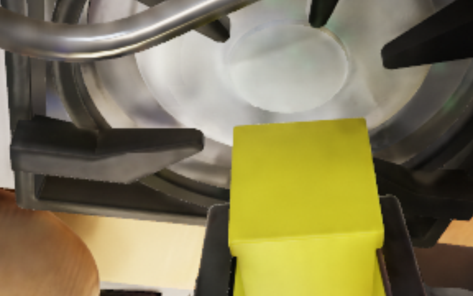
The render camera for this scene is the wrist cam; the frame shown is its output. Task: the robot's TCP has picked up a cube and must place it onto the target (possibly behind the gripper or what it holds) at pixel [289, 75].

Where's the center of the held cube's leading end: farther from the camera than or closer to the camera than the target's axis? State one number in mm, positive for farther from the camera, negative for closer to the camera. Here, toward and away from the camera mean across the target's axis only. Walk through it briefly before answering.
Leading end at [302, 161], target at [289, 75]
Gap along the axis ≈ 22.2 mm
Pushed straight on, it lands at [296, 94]
Its miss has a component of 19.5 px farther from the camera
Scale that way ≈ 2.79 px/mm
Offset = 19.5 / 2.79 = 7.0 mm
Answer: +7.0

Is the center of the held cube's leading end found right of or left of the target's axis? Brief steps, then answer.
Leading end at [302, 161], target at [289, 75]
Gap along the axis ≈ 22.2 mm
Pushed straight on, it lands at [296, 94]
Its miss has a component of 6.3 px right
Scale that way ≈ 3.88 px/mm
Offset = 6.3 / 3.88 = 1.6 mm
Answer: right
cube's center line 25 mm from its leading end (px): [308, 257]
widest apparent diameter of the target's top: 116 px
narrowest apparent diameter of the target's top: 84 px
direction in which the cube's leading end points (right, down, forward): [-0.05, -0.69, 0.73]
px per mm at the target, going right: 3.9
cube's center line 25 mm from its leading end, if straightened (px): [310, 256]
